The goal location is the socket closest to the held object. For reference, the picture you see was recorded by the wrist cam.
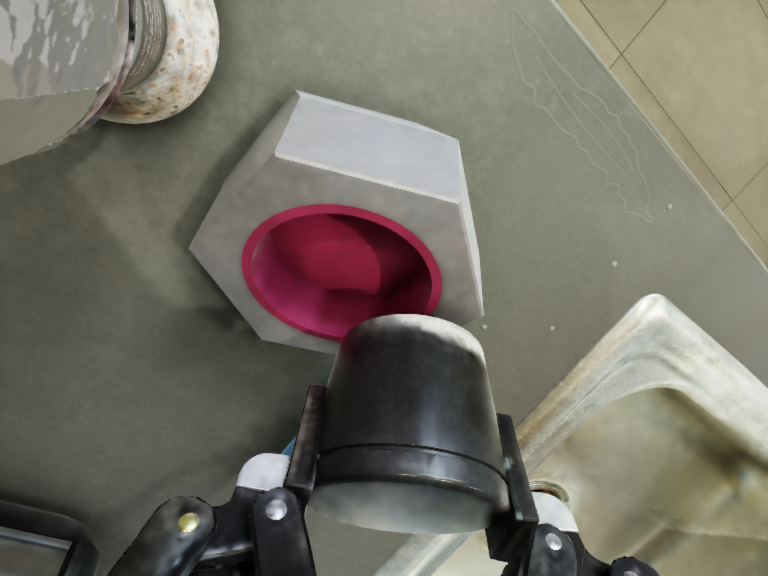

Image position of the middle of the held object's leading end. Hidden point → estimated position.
(410, 353)
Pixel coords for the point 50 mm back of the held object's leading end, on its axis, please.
(400, 505)
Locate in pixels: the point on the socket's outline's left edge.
(252, 273)
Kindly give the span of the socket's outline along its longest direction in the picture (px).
182 px
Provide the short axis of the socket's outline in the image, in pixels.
121 px
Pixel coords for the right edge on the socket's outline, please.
(430, 295)
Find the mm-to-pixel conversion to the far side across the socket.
2.1
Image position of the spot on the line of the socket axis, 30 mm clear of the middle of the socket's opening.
(325, 364)
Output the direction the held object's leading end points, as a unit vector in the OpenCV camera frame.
[0.10, -0.77, 0.63]
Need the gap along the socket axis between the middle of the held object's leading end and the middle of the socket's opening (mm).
6.1 mm
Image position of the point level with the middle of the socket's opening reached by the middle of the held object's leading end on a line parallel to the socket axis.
(411, 339)
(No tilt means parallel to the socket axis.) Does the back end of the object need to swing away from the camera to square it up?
No
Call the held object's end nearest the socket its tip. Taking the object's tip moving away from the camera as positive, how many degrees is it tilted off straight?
-3°
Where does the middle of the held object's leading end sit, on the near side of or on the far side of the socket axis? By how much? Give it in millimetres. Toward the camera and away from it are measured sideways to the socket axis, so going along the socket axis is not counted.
Far side, 25.2 mm
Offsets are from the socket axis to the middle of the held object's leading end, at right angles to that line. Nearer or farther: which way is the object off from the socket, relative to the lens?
Farther
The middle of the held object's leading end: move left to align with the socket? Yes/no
Yes
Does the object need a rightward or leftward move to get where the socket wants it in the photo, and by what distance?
Leftward, 26.0 mm
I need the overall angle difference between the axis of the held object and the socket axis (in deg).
3°
